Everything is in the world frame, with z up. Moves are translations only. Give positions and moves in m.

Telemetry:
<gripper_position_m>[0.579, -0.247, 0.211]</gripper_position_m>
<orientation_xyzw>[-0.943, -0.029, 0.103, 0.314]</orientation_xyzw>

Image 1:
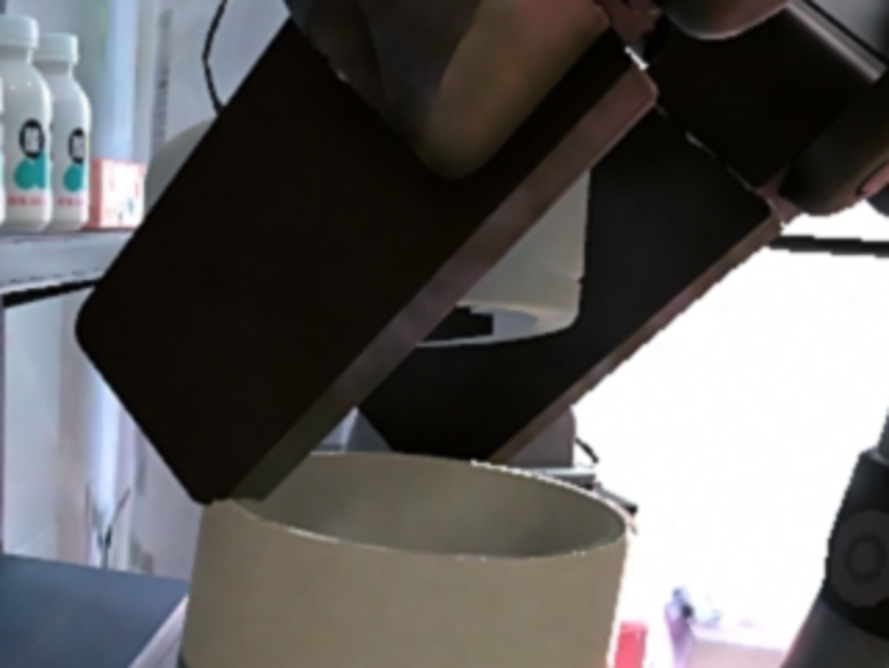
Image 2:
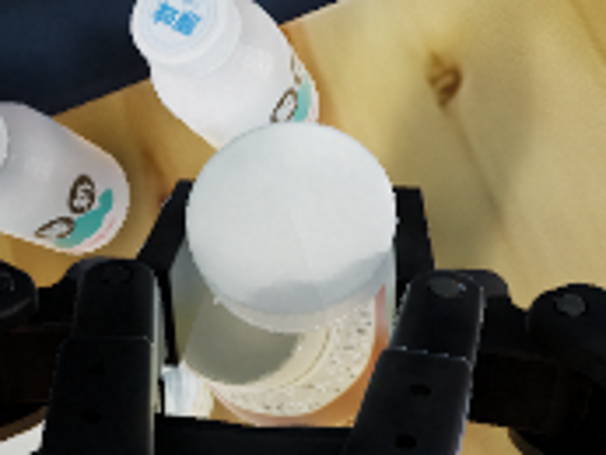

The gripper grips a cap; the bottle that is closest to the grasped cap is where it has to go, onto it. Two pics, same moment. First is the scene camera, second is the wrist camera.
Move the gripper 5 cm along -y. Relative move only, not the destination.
[0.000, -0.050, 0.000]
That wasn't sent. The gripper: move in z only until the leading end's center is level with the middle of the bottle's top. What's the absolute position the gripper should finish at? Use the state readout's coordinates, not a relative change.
[0.579, -0.247, 0.201]
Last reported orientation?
[-0.943, -0.029, 0.103, 0.314]
